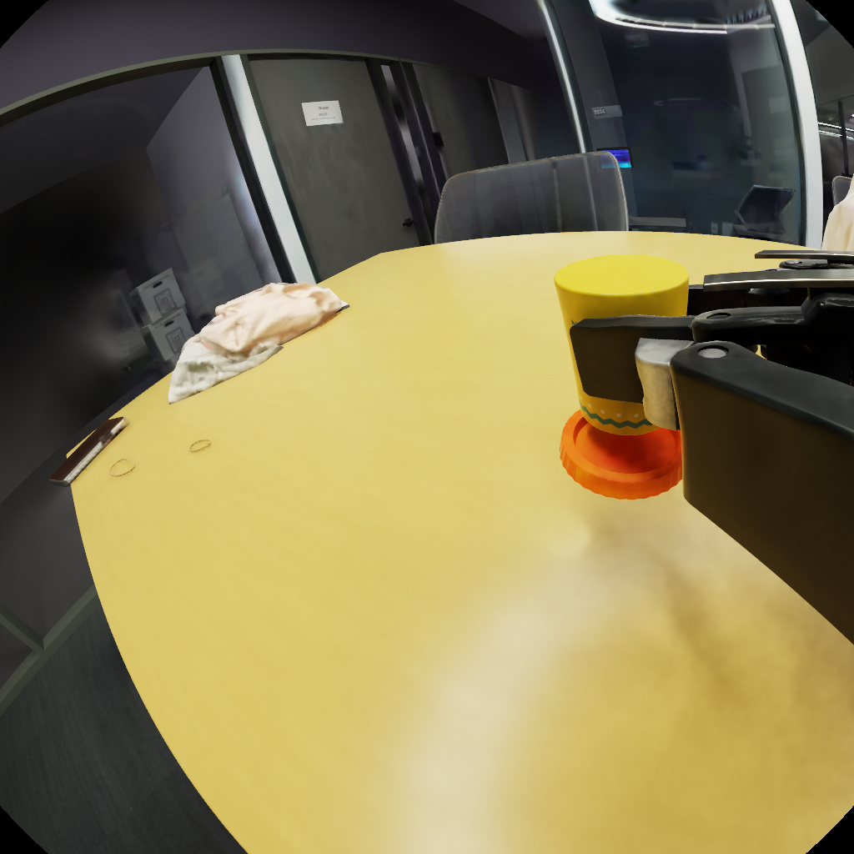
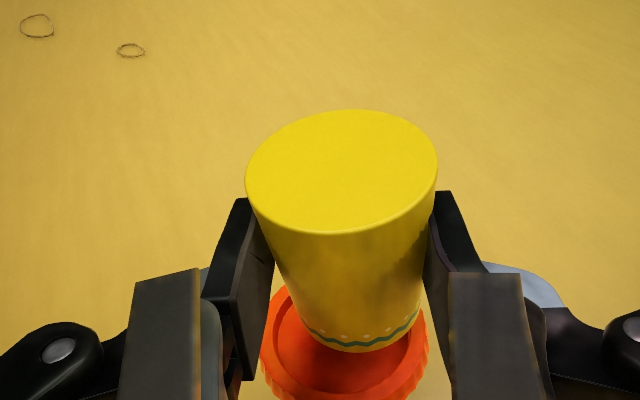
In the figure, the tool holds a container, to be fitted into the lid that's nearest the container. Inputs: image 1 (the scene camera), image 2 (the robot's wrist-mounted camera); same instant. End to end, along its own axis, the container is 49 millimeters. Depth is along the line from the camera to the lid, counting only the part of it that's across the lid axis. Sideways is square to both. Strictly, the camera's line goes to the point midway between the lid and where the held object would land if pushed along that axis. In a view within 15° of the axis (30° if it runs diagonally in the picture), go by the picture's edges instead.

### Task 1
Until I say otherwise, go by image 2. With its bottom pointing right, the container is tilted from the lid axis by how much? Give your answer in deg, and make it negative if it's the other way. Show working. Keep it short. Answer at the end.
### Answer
Bottom at (358, 298)
30 mm back along its center line: (347, 223)
If it were straight, that would be at (351, 224)
The difference has a component of 3.4 px left
At about 4.16 px/mm, that's 3.4 / 4.16 = 0.8 mm
Its upper end leans asin(0.8 / 30) = 2° that way, so its bottom points right
=> 2
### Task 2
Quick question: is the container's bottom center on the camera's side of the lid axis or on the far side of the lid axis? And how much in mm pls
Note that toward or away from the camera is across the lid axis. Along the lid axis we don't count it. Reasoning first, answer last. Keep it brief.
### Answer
Image 2: bottom at (358, 298), lid at (340, 326)
Image 1: bottom at (626, 405), lid at (626, 434)
Let g be the gap along the axis, d the offset away from image 2's camera, and s the offset to the right in image 2
s ≈ 6.0 mm
In image 2 it looks 7.1 mm out along the axis: 0.54 g + 0.84 d - 0.03 s = 7.1
In image 1 it looks 10.3 mm out along the axis: 0.79 g + 0.28 d + 0.55 s = 10.3
Solving: g = 7.5 mm, d = 3.8 mm
=> Far side, 3.8 mm
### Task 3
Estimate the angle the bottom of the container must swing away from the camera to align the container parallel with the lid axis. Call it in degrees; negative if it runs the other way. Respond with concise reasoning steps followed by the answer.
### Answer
Bottom at (358, 298)
30 mm back along its center line: (347, 223)
If it were straight, that would be at (351, 224)
The difference has a component of 1.1 px away from the camera
At about 3.0 px/mm, that's 1.1 / 3.0 = 0.4 mm
Its upper end leans asin(0.4 / 30) = 1° that way, so its bottom points towards the camera
=> 1
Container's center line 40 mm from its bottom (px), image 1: (623, 298)
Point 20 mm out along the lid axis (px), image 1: (629, 385)
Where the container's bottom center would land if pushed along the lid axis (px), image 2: (359, 313)
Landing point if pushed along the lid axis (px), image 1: (625, 422)
